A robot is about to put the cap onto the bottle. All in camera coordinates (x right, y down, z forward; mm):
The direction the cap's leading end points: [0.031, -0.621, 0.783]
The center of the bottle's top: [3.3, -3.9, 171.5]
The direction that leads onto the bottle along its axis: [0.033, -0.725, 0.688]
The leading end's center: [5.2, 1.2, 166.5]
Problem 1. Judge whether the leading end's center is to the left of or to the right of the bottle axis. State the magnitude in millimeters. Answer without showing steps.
Right, 2 mm
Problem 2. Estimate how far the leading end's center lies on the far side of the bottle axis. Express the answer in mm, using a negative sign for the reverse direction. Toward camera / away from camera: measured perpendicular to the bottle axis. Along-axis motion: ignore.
0
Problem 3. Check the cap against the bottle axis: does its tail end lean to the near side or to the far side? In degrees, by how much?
Near side, 8°
